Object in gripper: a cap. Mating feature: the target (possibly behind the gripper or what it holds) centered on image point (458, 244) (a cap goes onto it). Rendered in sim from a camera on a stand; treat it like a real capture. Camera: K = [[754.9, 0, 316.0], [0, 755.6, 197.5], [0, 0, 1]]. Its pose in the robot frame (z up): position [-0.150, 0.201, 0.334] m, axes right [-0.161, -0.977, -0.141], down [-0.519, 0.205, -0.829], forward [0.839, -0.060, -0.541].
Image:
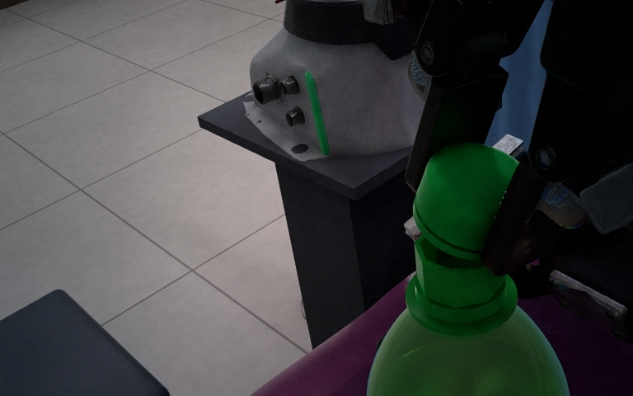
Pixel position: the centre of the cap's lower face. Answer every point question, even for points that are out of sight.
(465,218)
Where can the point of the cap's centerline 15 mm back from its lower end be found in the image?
(481,180)
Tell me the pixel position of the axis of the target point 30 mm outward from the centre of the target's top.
(453,152)
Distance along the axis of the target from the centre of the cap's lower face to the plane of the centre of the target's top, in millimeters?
7.2 mm
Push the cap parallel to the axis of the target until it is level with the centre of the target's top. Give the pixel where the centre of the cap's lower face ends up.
(466,239)
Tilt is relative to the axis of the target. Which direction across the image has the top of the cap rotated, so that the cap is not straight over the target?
Right
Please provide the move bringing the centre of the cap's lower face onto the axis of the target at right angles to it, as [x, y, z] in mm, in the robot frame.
[-1.6, 2.8, 0.0]
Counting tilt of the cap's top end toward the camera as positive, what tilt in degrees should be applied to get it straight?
-11°
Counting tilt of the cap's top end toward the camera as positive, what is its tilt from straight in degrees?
11°
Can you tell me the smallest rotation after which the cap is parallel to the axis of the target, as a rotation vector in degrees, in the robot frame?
[-14, 15, 0]
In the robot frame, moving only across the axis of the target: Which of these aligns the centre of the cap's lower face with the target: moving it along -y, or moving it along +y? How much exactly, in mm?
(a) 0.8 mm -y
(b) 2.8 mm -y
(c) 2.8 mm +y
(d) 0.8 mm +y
c
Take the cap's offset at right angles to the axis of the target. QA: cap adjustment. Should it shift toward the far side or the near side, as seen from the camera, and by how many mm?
Near side, 2.3 mm
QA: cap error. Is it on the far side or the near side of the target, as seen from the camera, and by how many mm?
Far side, 2.3 mm
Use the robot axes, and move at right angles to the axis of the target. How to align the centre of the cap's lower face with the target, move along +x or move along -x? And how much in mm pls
-x, 1.6 mm
